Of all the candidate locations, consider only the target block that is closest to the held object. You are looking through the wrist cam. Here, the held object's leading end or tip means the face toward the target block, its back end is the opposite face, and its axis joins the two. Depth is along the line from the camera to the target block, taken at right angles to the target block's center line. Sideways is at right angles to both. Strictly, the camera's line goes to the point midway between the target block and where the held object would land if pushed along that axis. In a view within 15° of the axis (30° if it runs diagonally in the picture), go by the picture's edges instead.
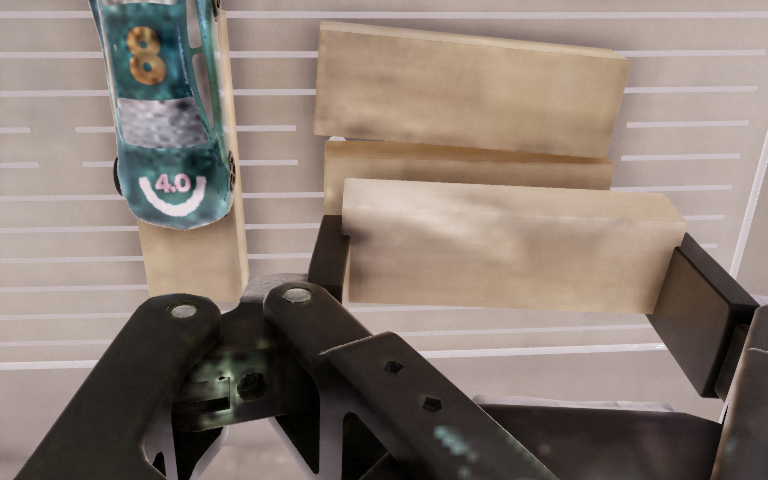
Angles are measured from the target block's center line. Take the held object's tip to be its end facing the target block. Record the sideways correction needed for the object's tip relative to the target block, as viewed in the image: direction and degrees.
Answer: Left, 3°
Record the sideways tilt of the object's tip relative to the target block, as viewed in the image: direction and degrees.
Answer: Right, 3°
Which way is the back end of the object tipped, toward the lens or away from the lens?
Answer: Away from the lens
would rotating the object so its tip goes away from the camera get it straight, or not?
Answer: yes
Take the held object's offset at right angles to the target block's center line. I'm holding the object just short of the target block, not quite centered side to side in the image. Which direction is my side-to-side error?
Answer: Rightward.
